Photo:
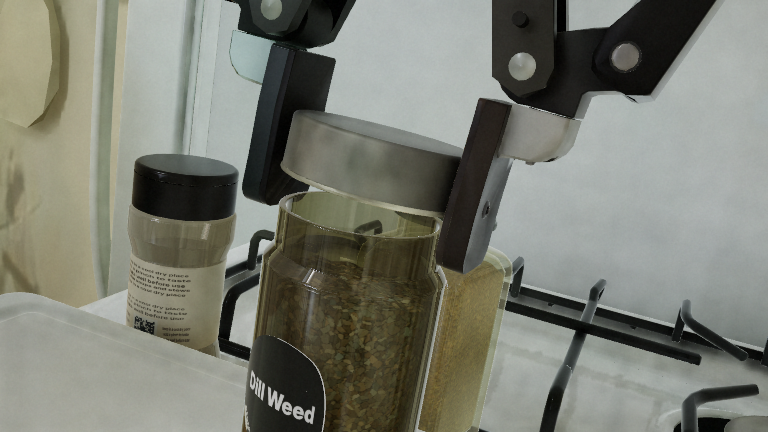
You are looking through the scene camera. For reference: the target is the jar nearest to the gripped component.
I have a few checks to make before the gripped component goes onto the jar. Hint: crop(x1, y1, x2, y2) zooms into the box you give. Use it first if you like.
crop(210, 50, 550, 390)
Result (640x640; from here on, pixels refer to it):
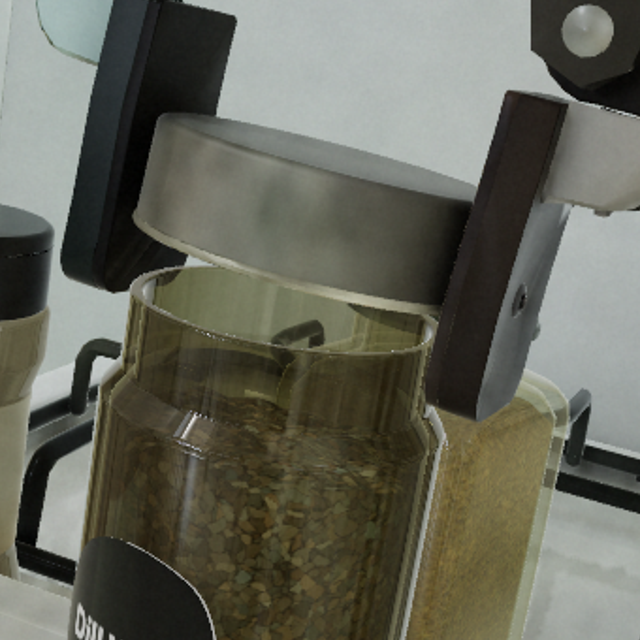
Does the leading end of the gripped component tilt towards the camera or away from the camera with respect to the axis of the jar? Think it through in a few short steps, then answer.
Leading end at (309, 261)
10 mm back along its center line: (329, 183)
If it were straight, that would be at (322, 182)
The difference has a component of 0.6 px away from the camera
At about 1.24 px/mm, that's 0.6 / 1.24 = 0.5 mm
Its back end leans asin(0.5 / 10) = 3° that way, so its leading end points towards the camera
=> towards
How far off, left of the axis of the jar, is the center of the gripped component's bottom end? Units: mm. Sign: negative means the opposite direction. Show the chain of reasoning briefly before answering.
Leading end at (309, 261), jar at (288, 306)
Gap along the axis ≈ 5.2 mm
Pushed straight on, it lands at (303, 300)
Its miss has a component of 13.3 px right
Scale that way ≈ 8.01 px/mm
Offset = 13.3 / 8.01 = 1.7 mm
=> -1.7
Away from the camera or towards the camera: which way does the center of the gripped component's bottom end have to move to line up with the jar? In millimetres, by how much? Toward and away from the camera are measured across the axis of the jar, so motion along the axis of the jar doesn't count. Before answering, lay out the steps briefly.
Leading end at (309, 261), jar at (288, 306)
Gap along the axis ≈ 5.2 mm
Pushed straight on, it lands at (303, 300)
Its miss has a component of 7.5 px away from the camera
Scale that way ≈ 1.93 px/mm
Offset = 7.5 / 1.93 = 3.9 mm
=> towards, 3.9 mm
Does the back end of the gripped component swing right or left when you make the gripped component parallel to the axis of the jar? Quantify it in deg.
left, 5 deg
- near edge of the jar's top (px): (281, 349)
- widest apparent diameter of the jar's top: 321 px
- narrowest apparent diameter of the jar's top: 79 px
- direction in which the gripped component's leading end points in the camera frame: [-0.25, 0.95, 0.19]
